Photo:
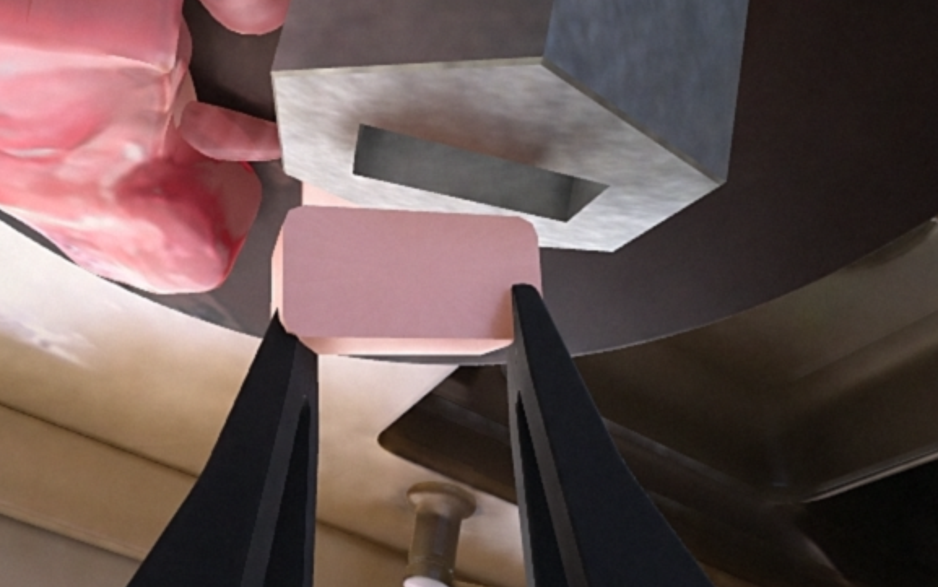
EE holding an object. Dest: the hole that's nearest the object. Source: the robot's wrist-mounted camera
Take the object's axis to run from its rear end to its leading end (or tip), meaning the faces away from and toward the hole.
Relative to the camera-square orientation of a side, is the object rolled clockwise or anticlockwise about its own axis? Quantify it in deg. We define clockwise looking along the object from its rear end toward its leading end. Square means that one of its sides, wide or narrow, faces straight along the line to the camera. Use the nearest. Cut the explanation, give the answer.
15 degrees clockwise
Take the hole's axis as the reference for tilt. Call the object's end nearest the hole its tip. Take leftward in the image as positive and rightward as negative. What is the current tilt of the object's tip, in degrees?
14°
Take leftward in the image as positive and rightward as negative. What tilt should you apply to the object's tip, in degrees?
-14°
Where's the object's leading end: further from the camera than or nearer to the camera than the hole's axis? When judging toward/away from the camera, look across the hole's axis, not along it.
Nearer
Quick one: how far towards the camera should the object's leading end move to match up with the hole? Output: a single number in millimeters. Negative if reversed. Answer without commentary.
-2
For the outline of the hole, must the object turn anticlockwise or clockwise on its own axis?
Anticlockwise
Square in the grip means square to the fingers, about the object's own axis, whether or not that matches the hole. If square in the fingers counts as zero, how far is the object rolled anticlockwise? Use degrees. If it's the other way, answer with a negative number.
-17
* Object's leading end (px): (397, 230)
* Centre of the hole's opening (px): (470, 178)
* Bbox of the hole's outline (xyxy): [351, 123, 611, 224]
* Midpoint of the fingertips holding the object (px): (408, 306)
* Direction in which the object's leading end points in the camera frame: [-0.02, -0.98, 0.20]
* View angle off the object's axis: 73 degrees
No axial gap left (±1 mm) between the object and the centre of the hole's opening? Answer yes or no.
No
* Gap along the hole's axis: 12 mm
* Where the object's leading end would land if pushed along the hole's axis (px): (413, 161)
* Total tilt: 14 degrees
